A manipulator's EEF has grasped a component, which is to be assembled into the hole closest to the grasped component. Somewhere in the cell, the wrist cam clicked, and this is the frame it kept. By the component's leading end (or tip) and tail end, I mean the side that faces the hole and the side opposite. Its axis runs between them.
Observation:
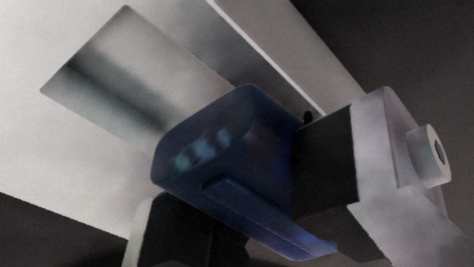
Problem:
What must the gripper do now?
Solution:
Move the component 17.5 mm to the left and 5.0 mm nearer to the camera. Then guide it straight in.
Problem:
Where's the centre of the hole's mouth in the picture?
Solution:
(185, 122)
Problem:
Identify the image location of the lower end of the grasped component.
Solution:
(279, 158)
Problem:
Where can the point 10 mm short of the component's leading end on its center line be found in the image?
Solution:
(279, 204)
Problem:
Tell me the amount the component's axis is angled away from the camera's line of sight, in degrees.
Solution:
55 degrees
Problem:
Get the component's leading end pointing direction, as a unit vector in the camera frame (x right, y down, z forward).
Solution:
[0.00, -0.85, 0.53]
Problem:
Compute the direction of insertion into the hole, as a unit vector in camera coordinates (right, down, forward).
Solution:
[-0.01, -0.83, 0.55]
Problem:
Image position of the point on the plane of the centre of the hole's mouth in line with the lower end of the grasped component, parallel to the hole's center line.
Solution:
(279, 148)
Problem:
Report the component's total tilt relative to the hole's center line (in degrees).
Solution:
1 degree
